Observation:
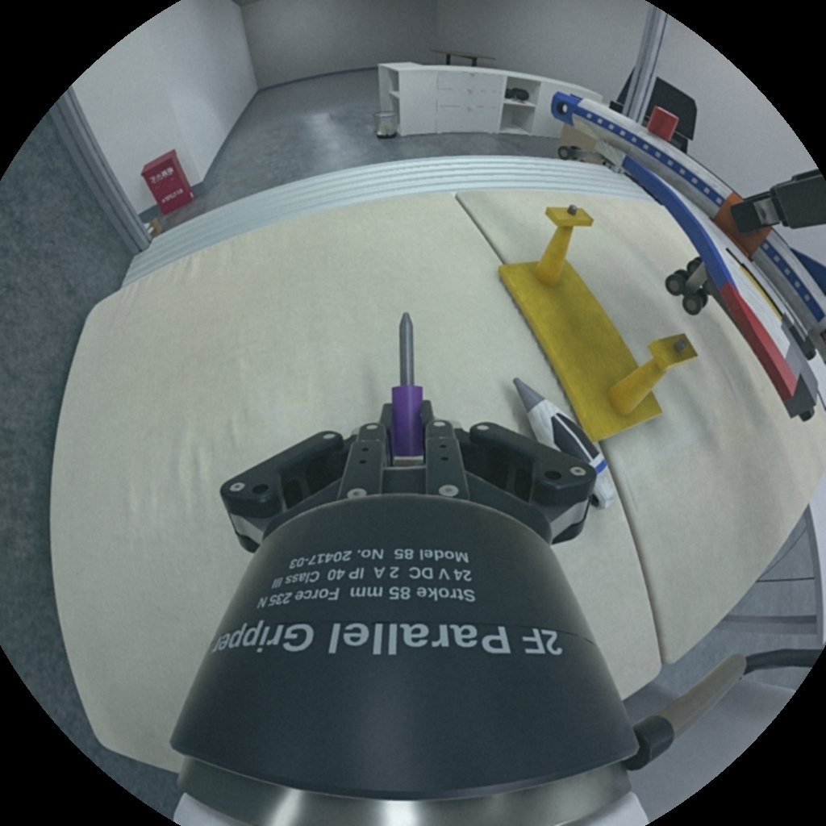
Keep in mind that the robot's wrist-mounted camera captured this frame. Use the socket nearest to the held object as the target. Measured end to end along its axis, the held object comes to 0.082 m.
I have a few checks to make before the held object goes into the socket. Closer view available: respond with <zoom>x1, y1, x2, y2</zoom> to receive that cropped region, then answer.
<zoom>310, 350, 480, 520</zoom>
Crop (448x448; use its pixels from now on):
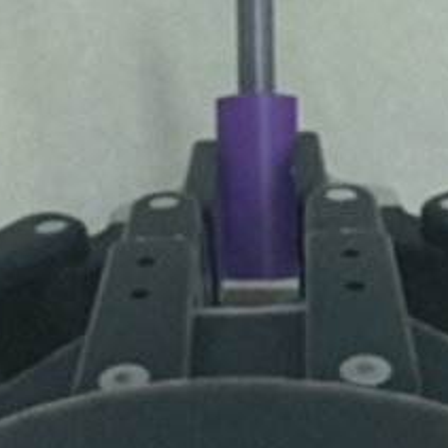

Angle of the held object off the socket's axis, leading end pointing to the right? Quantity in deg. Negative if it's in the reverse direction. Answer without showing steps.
1

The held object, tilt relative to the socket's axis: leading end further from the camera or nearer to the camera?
Nearer

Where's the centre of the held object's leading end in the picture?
(260, 278)

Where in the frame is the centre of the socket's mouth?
(323, 305)

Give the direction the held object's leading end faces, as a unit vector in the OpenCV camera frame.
[0.02, 1.00, -0.06]

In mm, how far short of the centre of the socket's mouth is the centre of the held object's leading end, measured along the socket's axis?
5.9 mm

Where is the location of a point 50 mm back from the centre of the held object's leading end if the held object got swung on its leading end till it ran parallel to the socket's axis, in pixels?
(260, 37)

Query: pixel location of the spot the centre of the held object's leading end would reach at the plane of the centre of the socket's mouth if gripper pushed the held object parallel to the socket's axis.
(260, 305)
